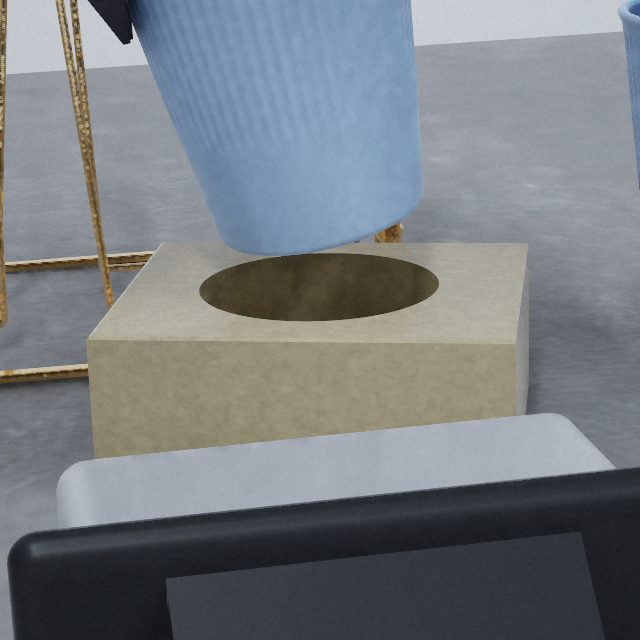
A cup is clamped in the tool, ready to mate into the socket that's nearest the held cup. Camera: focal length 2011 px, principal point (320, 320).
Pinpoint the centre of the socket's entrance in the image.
(319, 285)

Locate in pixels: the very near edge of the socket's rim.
(320, 321)

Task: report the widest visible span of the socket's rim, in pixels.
239 px

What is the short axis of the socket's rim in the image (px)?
68 px

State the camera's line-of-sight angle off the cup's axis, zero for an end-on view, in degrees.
71°

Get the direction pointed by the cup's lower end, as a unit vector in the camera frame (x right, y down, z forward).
[0.21, 0.90, 0.38]

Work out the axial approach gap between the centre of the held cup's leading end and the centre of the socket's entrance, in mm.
18 mm

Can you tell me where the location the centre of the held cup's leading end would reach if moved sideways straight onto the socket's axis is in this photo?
(316, 221)

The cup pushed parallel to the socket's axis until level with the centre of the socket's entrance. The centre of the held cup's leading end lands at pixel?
(324, 278)

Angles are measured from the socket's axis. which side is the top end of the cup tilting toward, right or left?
left

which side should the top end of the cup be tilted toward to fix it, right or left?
right

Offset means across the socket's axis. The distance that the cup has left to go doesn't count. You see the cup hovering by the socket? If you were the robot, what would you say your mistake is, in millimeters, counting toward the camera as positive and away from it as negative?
-6 mm

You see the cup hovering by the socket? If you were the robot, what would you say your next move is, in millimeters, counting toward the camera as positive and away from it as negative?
+6 mm

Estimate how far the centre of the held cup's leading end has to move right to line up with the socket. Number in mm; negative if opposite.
-1

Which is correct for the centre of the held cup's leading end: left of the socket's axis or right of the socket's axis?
right

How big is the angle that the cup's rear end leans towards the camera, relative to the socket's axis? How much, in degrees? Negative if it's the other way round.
5

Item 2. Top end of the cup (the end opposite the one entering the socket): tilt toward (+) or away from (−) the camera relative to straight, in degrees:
5°
